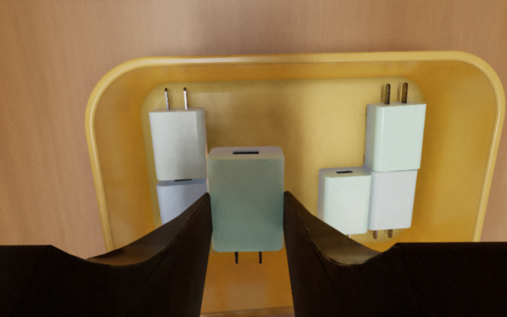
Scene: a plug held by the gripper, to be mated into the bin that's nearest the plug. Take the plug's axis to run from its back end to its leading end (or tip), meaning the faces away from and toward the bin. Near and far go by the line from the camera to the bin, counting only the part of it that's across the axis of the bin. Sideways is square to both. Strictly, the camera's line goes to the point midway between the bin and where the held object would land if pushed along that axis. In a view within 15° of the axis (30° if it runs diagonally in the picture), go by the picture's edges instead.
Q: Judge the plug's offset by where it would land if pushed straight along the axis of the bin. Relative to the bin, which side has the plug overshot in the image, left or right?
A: Left

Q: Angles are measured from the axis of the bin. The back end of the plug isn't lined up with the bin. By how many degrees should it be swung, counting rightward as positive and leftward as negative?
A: +5°

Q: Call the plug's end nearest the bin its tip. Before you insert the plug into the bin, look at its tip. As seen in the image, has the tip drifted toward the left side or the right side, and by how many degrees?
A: The right side, 5 degrees

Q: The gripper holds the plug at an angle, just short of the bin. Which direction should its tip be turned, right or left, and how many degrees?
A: Left, 5 degrees

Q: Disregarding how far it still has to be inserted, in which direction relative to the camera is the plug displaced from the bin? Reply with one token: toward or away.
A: toward
